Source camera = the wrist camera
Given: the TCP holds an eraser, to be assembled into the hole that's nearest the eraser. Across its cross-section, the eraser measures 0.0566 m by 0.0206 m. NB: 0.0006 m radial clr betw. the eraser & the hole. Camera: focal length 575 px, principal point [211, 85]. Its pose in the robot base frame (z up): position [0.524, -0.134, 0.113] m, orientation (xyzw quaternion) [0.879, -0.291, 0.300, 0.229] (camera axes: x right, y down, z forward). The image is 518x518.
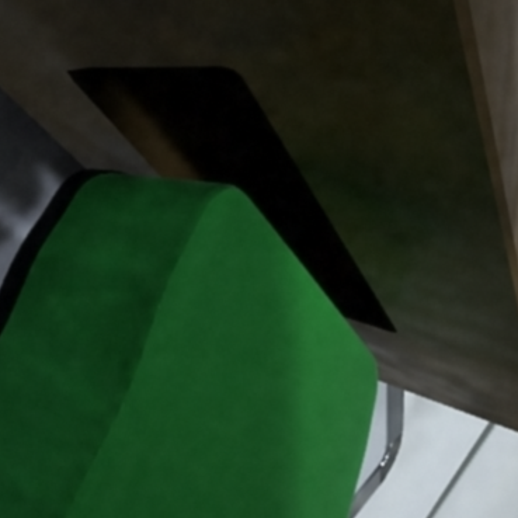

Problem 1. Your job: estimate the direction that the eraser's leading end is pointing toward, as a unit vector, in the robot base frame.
[0.95, 0.13, -0.28]
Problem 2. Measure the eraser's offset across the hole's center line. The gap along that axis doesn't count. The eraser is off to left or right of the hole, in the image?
Right
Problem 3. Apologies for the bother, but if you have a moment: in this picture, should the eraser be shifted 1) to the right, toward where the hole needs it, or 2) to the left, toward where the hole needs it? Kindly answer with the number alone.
2
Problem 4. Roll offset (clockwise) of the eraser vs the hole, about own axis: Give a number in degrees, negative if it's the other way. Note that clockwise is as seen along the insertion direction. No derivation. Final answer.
-1
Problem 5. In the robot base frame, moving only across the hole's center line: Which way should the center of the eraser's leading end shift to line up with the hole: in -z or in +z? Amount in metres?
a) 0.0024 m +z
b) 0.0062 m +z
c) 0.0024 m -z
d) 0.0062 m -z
a
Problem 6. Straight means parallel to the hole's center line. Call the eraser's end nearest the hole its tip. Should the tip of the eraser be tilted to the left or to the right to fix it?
The tip should be tilted to the right.
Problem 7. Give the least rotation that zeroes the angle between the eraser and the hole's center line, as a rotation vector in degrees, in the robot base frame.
[0, -2, 0]
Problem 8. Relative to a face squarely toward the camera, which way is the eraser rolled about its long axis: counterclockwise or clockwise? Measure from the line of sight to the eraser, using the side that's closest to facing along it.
Counterclockwise
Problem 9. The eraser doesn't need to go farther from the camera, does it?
No, it doesn't.
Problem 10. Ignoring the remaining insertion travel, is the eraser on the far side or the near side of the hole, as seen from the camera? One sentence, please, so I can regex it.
It is on the far side.
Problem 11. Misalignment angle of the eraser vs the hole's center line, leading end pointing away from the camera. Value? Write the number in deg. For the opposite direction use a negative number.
1
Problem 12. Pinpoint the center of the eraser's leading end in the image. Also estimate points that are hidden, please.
[253, 271]
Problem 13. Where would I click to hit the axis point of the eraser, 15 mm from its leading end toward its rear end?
[207, 393]
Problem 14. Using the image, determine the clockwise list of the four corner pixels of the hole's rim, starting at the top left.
[54, 60], [238, 70], [399, 334], [266, 292]
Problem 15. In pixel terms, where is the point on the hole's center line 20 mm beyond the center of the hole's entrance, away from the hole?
[184, 392]
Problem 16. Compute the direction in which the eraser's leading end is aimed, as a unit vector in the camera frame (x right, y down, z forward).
[0.39, -0.77, 0.50]
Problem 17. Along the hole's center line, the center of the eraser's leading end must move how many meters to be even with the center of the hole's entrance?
0.0036 m
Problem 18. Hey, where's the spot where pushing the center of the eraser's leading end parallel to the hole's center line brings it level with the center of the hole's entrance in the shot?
[264, 245]
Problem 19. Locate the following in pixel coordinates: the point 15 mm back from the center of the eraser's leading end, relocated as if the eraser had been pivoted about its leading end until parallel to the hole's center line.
[204, 392]
